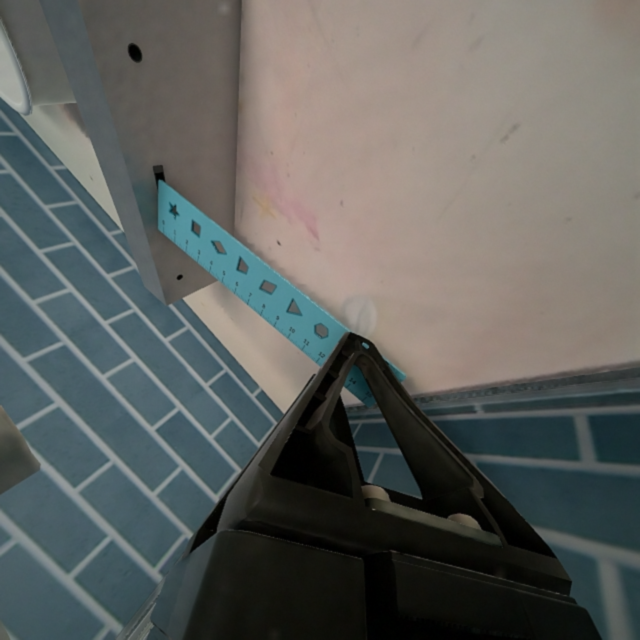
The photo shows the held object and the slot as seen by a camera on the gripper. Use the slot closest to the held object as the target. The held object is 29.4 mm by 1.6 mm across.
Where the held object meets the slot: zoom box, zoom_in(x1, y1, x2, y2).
zoom_in(80, 100, 310, 330)
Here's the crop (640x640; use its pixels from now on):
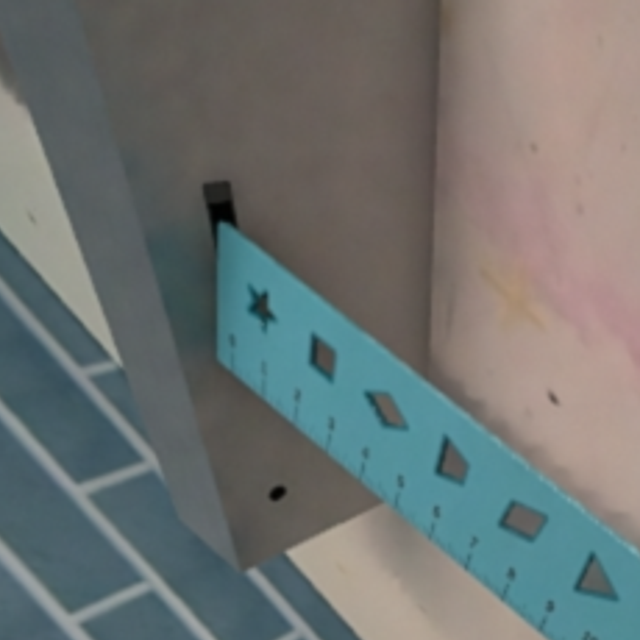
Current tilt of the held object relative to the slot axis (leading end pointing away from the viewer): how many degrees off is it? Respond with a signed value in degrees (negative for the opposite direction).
-1
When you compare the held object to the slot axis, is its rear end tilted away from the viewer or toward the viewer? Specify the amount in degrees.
Away, 1 degree
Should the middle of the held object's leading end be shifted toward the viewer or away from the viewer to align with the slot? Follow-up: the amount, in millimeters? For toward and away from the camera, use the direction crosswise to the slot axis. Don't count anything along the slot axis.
Away, 2.2 mm
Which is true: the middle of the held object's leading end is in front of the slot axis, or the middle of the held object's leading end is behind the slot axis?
In front
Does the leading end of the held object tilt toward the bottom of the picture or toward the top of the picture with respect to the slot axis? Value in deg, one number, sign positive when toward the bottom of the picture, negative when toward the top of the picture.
-1
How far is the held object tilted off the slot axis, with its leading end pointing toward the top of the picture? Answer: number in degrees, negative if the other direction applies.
1
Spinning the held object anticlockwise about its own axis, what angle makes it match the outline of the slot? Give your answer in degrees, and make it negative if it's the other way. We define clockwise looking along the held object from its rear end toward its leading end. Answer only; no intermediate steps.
12
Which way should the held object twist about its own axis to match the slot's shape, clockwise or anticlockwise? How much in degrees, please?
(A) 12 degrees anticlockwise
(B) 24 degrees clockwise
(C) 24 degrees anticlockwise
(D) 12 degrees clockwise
A
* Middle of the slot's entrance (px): [235, 283]
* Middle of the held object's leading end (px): [221, 294]
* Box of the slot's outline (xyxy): [208, 200, 258, 355]
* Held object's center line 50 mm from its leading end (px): [392, 435]
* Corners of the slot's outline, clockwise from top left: [208, 203], [230, 200], [258, 349], [240, 355]
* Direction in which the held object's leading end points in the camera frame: [-0.77, -0.62, 0.15]
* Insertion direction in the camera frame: [-0.77, -0.61, 0.17]
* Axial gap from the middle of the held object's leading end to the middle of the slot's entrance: 1.5 mm
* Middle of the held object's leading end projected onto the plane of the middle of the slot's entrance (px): [216, 290]
